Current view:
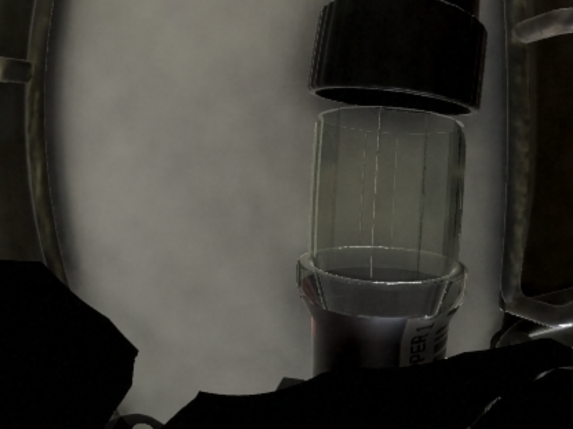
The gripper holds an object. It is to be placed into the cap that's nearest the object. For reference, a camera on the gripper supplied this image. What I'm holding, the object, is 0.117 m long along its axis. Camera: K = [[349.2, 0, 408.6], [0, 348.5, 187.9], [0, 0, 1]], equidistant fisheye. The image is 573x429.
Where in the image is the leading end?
(390, 122)

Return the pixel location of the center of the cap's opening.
(393, 102)

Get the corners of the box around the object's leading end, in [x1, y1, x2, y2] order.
[317, 105, 464, 133]

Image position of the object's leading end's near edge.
(392, 106)

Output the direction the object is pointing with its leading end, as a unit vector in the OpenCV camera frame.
[0.06, -1.00, -0.01]

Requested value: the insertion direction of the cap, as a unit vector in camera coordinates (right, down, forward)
[0.12, -0.98, -0.12]

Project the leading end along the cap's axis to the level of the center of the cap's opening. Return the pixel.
(393, 102)

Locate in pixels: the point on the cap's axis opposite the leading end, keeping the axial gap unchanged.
(390, 122)

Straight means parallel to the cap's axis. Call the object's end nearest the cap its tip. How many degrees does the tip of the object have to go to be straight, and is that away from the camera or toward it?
7°, toward the camera

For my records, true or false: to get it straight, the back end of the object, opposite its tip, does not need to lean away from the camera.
False

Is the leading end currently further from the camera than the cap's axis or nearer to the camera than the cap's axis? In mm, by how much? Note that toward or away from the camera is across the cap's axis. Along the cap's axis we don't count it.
Hard to tell from this view: somewhere between 4.0 mm nearer and 9.0 mm further. I'd look again from closer, or from another side.

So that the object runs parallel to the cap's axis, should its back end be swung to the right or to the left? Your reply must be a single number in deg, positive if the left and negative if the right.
3

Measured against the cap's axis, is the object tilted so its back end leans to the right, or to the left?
right
